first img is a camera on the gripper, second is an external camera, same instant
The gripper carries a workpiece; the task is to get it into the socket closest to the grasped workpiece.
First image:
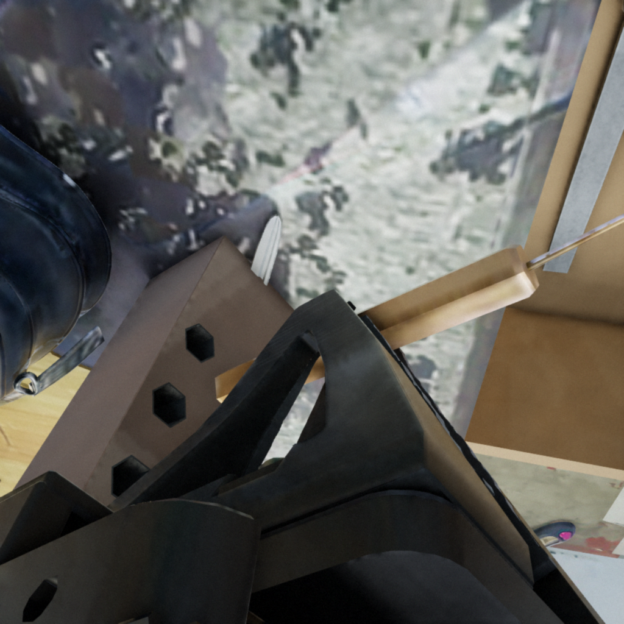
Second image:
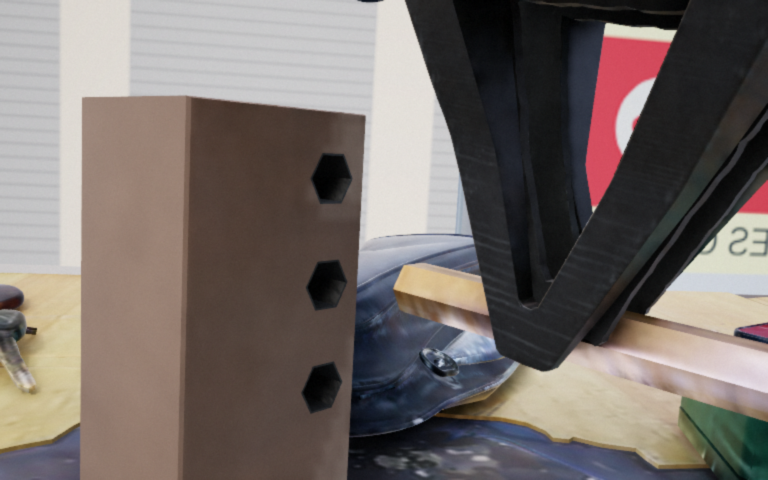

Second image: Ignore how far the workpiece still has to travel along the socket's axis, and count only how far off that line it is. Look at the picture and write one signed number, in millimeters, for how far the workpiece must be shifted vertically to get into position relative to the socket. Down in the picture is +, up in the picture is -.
+3.8 mm
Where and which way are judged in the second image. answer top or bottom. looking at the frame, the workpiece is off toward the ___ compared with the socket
top
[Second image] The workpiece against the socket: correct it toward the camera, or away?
away
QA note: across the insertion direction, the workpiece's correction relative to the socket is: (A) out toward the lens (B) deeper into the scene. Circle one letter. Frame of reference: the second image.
B
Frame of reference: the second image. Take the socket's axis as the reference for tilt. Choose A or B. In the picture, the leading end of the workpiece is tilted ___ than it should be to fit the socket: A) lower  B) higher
B
